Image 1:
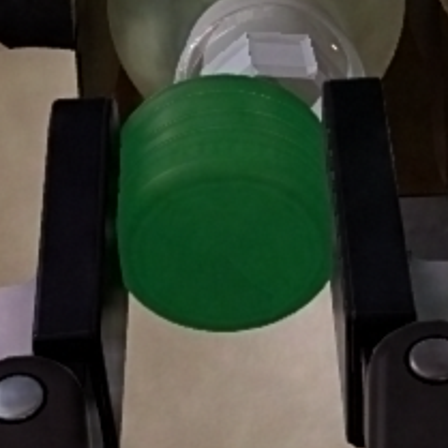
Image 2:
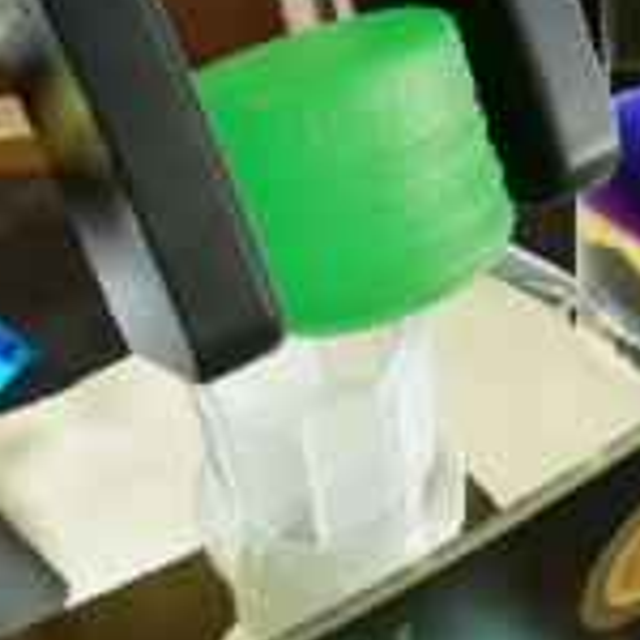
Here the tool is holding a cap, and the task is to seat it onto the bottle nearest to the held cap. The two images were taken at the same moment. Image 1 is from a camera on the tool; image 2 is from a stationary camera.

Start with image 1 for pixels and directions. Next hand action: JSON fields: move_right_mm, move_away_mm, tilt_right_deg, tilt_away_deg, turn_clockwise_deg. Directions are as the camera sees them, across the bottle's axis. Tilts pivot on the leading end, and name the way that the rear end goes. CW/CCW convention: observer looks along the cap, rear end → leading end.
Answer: {"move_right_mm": 6.7, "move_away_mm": 0.2, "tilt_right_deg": 1, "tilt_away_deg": -17, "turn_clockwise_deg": 0}
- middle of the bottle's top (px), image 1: (277, 141)
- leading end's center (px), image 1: (222, 155)
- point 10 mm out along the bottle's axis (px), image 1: (282, 170)
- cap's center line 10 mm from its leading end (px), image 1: (225, 209)
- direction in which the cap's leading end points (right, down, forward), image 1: [-0.04, -0.63, 0.78]
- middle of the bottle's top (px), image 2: (299, 339)
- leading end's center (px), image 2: (363, 269)
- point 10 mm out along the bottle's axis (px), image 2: (276, 236)
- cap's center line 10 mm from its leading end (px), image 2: (324, 151)
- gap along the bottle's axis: 3.6 mm
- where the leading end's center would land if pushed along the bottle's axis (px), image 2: (368, 305)
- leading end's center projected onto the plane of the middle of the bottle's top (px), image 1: (221, 145)
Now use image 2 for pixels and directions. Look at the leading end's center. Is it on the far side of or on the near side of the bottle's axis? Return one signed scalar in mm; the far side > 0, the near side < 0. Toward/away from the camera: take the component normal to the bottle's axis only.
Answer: 2.8
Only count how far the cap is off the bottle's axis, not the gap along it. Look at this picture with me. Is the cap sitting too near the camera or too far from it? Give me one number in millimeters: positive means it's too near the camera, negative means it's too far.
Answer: -2.8 mm
